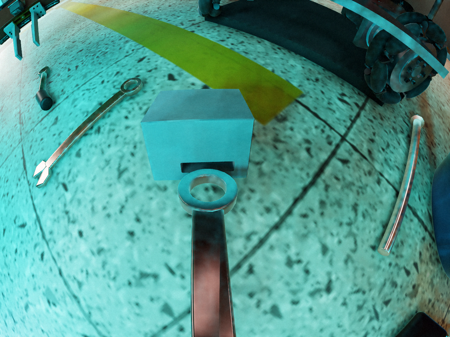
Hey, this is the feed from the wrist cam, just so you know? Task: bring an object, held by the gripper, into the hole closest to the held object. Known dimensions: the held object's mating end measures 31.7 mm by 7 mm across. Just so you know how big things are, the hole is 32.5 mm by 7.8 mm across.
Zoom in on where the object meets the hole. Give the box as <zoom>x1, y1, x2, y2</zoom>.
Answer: <zoom>80, 107, 310, 337</zoom>
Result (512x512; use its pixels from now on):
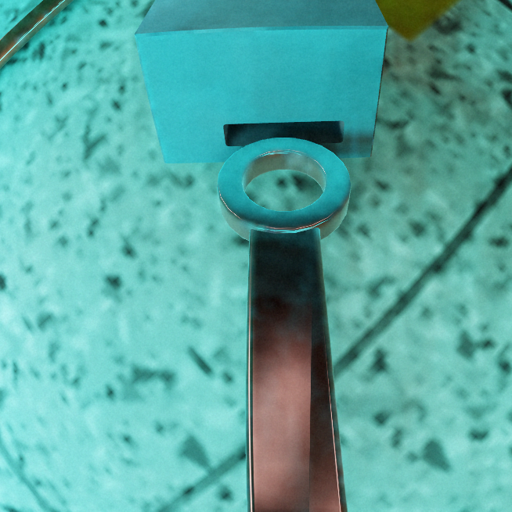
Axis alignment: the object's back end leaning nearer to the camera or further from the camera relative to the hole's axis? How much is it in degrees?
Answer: 0°
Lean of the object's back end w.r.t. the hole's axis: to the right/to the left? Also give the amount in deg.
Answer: left, 1°
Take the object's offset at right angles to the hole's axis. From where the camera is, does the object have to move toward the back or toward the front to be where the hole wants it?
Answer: front
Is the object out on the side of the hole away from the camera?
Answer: Yes
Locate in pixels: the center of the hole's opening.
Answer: (284, 133)
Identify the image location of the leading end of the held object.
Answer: (283, 146)
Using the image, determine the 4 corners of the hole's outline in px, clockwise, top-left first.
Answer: (222, 124), (344, 120), (342, 142), (225, 146)
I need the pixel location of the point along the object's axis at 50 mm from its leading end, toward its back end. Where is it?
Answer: (287, 315)
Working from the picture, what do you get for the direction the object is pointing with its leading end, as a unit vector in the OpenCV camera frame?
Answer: [-0.08, -0.63, 0.77]
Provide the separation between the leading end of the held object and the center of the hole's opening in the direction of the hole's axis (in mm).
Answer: 2.9 mm
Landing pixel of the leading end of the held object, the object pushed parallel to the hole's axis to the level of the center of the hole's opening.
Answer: (283, 139)
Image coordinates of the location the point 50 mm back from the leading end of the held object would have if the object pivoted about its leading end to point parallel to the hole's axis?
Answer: (291, 315)
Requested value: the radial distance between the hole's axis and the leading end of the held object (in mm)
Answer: 2.0 mm
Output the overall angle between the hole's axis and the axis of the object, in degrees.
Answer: 1°
